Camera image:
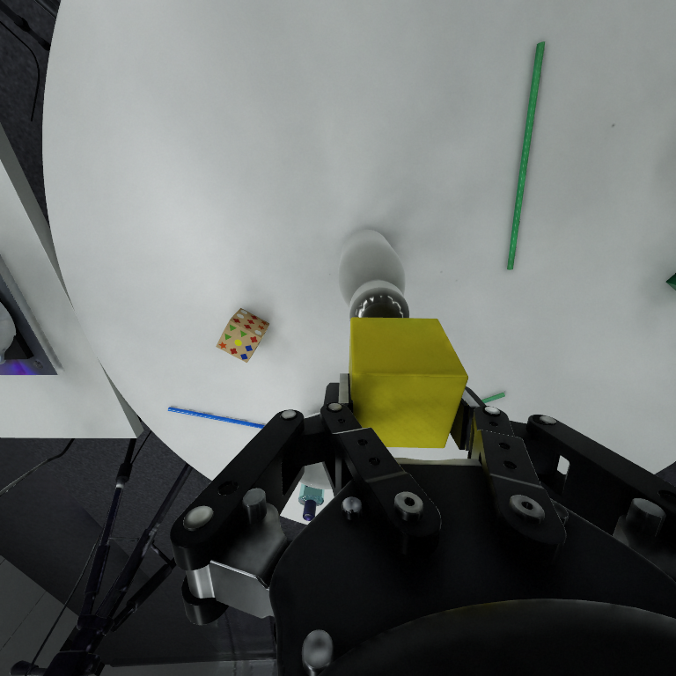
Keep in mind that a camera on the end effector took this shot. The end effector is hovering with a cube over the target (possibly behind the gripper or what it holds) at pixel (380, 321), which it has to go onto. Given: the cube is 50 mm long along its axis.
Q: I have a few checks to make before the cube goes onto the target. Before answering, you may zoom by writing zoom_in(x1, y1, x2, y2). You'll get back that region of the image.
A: zoom_in(320, 270, 490, 440)
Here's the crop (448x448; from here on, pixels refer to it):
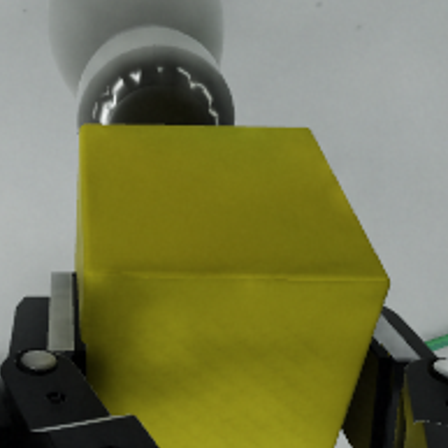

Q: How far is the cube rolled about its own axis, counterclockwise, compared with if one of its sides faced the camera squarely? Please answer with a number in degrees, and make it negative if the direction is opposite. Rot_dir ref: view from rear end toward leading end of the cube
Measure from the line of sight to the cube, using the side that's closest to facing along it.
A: -15

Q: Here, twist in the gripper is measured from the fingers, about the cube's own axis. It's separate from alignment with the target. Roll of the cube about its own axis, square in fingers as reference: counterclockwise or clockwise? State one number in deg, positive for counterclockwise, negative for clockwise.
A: -1

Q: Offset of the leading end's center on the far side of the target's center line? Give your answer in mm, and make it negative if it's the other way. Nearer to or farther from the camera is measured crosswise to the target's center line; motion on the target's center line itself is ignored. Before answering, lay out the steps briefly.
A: Leading end at [183, 215], target at [158, 135]
Gap along the axis ≈ 31.2 mm
Pushed straight on, it lands at [169, 158]
Its miss has a component of 25.5 px away from the camera
Scale that way ≈ 3.42 px/mm
Offset = 25.5 / 3.42 = 7.5 mm
So: 7.5

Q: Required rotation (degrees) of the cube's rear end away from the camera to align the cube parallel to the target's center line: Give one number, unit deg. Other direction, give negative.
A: -7

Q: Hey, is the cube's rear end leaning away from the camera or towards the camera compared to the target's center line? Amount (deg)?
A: 7° away

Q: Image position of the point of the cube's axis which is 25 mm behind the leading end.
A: [198, 288]

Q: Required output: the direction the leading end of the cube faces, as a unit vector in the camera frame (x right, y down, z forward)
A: [0.02, -0.55, 0.83]

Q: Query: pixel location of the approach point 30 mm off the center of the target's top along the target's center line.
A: [169, 186]
